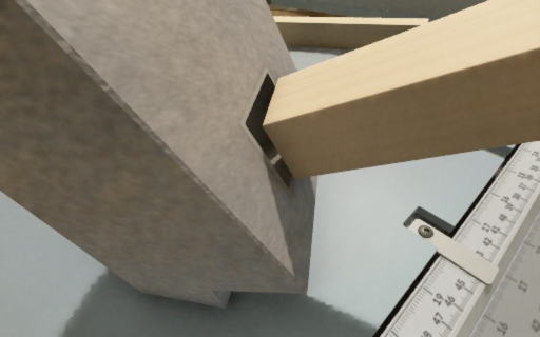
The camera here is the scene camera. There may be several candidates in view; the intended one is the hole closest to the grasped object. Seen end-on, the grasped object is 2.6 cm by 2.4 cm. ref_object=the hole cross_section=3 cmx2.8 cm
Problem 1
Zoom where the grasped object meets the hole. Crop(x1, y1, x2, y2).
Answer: crop(180, 0, 510, 330)
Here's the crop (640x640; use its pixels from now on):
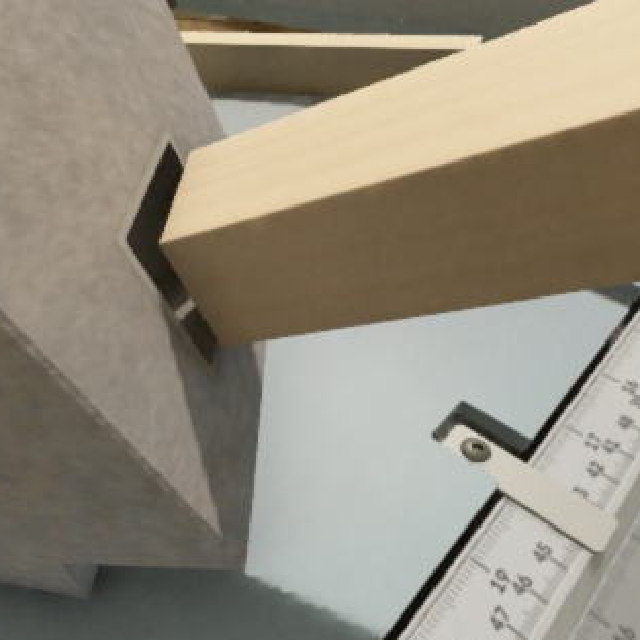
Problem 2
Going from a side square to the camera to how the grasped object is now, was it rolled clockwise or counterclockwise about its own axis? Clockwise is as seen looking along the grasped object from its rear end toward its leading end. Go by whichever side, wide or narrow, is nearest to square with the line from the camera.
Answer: Counterclockwise
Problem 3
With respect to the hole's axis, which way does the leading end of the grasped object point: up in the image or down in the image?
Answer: Up
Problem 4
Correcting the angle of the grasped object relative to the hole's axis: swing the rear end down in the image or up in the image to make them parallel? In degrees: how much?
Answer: 2° up
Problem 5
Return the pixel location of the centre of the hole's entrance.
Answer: (189, 251)
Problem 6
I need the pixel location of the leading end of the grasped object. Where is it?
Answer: (205, 249)
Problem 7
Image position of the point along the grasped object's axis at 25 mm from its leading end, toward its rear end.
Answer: (353, 210)
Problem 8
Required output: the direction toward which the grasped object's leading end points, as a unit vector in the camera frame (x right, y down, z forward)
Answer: [-0.87, 0.16, 0.46]
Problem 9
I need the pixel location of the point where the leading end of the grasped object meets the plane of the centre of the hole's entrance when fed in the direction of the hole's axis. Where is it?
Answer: (194, 252)
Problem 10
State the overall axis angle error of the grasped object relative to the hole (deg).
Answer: 2
